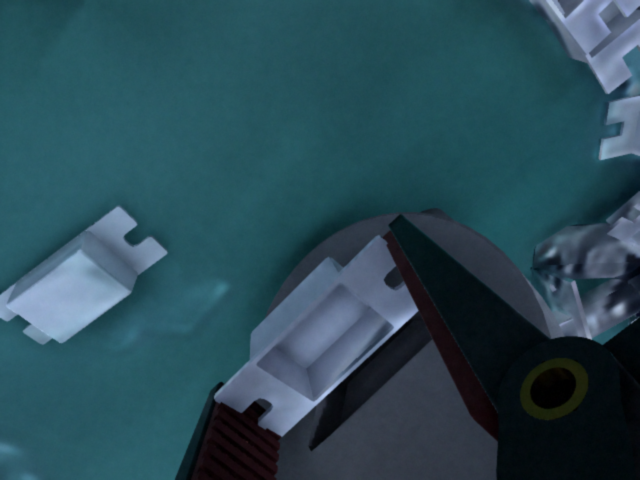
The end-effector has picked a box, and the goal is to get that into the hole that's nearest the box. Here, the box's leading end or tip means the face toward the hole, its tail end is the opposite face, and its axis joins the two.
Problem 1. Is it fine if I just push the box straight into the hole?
No. Swing the box's tail end 15° toward the bottom of the picture and 21° to the near side, pivoting on its leading end. Move the box 0.9 mm toward the bottom of the picture and 1.6 mm to the near side. Then guide it straight in.
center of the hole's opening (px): (369, 363)
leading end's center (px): (351, 353)
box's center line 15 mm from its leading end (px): (314, 324)
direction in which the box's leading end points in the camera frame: [0.70, 0.62, 0.36]
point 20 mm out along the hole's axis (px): (331, 349)
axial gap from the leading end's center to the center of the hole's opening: 8.5 mm
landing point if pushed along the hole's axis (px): (366, 358)
